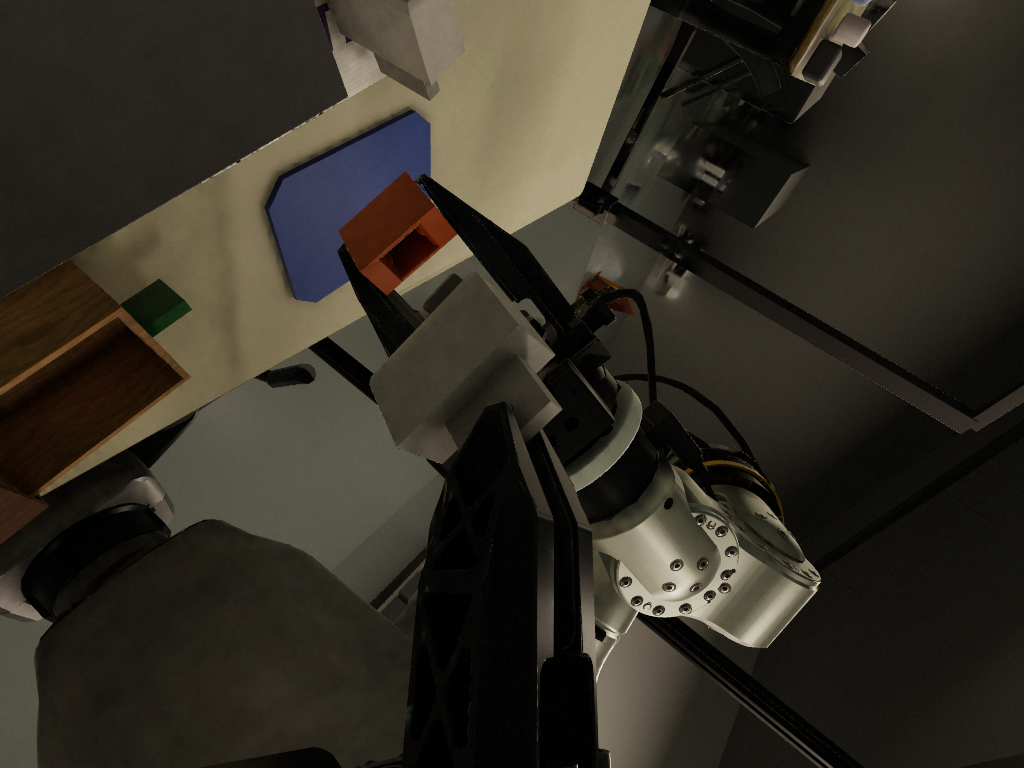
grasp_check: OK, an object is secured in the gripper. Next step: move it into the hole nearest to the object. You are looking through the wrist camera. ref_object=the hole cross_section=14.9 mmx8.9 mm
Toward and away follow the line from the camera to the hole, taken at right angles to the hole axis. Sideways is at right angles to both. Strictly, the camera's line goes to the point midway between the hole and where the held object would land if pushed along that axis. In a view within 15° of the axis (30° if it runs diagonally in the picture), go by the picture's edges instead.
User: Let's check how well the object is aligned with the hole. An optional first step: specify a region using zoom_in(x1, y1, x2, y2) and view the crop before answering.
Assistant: zoom_in(340, 220, 550, 430)
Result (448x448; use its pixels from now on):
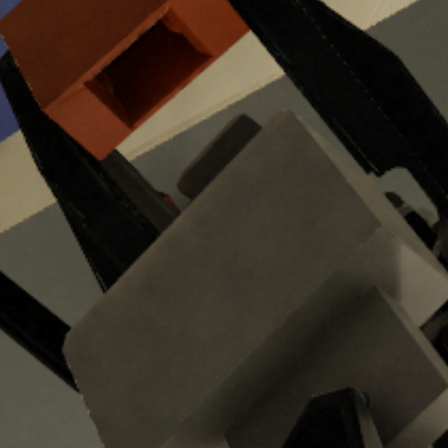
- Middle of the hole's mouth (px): [149, 68]
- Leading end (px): [220, 151]
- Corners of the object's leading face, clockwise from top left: [235, 108], [264, 131], [205, 193], [175, 172]
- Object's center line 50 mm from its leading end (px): [379, 384]
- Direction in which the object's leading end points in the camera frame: [-0.44, -0.64, 0.63]
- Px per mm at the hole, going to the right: 6.5
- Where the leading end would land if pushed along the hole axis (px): [165, 69]
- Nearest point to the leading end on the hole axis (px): [203, 152]

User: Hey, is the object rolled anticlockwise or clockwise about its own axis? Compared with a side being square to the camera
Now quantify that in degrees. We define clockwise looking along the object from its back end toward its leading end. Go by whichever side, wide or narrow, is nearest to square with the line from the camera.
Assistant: Anticlockwise, 15°

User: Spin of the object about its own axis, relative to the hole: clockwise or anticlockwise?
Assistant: Anticlockwise

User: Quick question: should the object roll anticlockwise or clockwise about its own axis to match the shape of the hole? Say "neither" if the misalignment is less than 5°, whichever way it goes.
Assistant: Clockwise

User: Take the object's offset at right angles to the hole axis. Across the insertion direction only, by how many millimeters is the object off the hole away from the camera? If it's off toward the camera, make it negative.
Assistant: +1.6 mm
